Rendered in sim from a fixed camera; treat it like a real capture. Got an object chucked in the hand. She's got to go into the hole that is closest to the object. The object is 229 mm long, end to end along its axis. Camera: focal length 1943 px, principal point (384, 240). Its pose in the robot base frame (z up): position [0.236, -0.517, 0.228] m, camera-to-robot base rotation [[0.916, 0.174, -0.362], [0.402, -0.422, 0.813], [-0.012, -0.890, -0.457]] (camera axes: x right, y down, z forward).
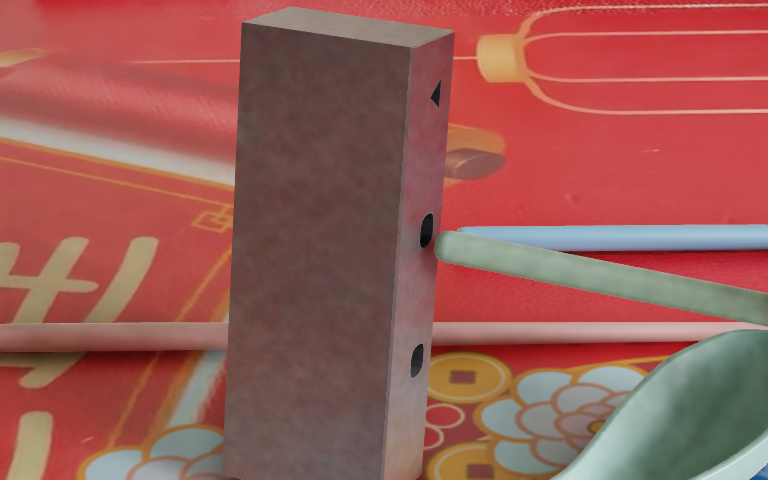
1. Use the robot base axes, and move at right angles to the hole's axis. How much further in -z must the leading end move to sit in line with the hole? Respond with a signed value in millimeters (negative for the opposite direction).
-2

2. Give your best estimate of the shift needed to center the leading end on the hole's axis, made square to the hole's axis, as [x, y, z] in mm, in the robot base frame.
[0.0, 1.9, 1.6]

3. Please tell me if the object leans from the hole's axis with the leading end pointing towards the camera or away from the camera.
towards

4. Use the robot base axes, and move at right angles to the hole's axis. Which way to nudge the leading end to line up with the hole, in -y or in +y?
+y

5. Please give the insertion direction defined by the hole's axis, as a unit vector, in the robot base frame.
[-1.00, 0.00, 0.00]

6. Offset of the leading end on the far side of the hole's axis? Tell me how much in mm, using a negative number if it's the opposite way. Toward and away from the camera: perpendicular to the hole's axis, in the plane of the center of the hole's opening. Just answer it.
-1

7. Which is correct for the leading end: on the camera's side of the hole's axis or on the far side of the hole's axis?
camera's side
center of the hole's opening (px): (426, 230)
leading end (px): (435, 244)
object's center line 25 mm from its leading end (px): (561, 269)
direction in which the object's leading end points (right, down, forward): [-0.97, -0.19, 0.12]
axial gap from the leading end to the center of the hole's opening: 3 mm
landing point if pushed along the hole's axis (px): (423, 241)
